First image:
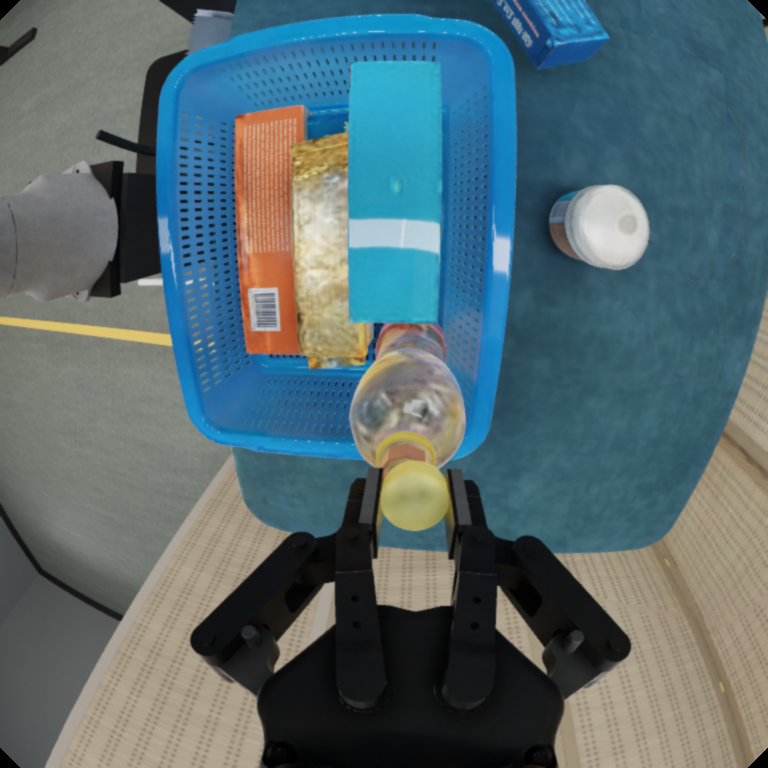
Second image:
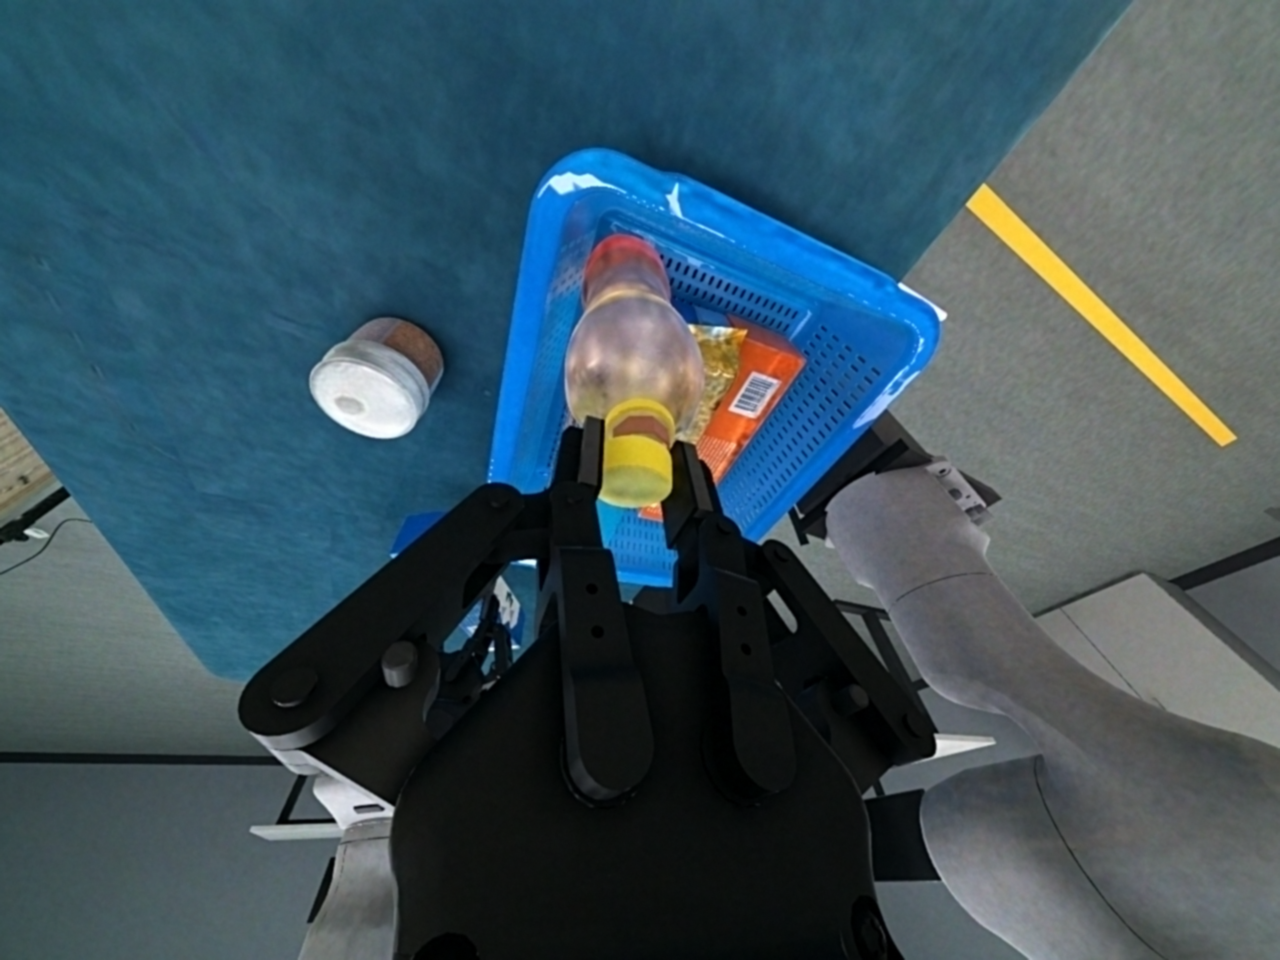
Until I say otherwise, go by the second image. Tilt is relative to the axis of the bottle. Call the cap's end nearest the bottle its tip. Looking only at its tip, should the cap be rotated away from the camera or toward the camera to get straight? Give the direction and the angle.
Away from the camera, 12.7°
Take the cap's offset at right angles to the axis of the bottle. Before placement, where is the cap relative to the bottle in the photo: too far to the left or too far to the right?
It's too far to the left.
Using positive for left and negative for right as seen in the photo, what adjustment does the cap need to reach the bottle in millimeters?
-4 mm
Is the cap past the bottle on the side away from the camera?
No
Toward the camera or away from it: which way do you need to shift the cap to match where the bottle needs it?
Away
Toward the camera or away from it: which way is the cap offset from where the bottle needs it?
Toward
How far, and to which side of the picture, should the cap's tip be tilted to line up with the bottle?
5.4° to the left
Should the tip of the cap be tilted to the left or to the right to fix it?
The tip should be tilted to the left.
